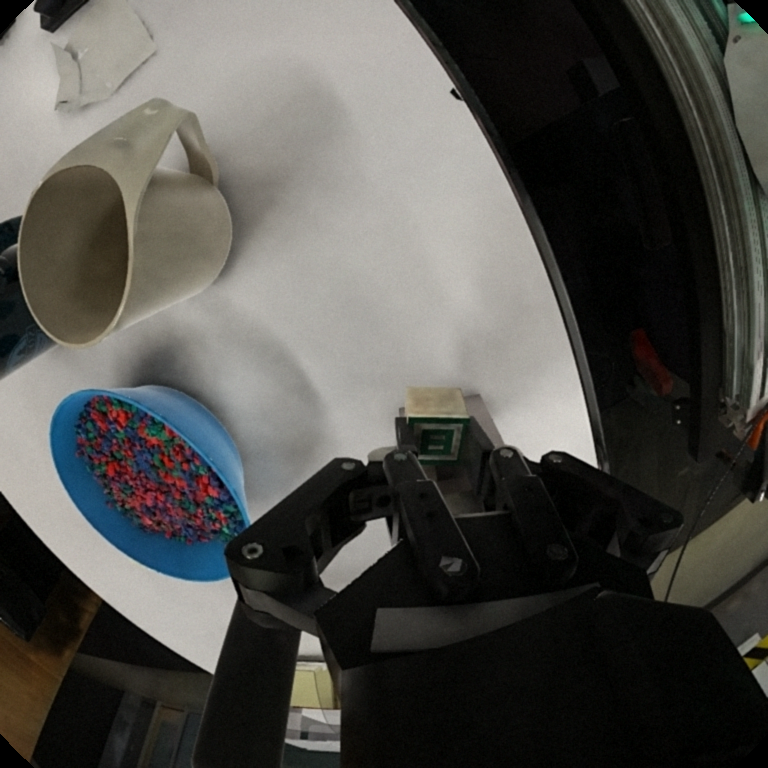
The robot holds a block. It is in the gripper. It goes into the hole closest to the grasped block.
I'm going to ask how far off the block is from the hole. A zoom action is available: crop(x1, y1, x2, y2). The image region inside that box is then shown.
crop(320, 350, 530, 560)
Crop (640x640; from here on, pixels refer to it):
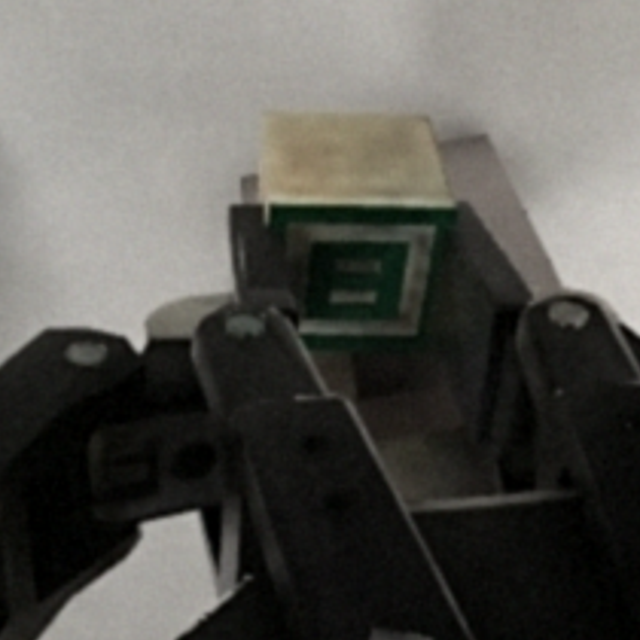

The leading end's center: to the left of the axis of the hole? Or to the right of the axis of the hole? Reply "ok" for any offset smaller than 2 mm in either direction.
left

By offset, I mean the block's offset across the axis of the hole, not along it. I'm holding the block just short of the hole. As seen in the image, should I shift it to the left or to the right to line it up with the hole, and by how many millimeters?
To the right, 16 mm

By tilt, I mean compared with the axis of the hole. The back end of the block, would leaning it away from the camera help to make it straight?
Yes

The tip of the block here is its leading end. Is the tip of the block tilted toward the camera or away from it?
away

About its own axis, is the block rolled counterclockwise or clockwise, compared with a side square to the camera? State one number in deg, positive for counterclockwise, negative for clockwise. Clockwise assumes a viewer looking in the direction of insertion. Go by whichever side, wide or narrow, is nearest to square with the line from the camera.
+9

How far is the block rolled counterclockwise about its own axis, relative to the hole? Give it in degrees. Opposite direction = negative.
-1

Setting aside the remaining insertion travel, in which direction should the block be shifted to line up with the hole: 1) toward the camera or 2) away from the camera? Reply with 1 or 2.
1

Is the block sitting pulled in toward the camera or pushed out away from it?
Pushed out away from the camera, 15 mm.

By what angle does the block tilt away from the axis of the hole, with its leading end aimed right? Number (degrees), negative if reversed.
-13
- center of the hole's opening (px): [444, 366]
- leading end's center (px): [339, 295]
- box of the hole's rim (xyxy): [344, 297, 556, 444]
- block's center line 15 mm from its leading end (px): [348, 224]
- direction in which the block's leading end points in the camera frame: [-0.02, 0.87, 0.50]
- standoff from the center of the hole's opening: 6 mm
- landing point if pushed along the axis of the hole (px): [343, 324]
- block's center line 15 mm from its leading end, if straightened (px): [327, 221]
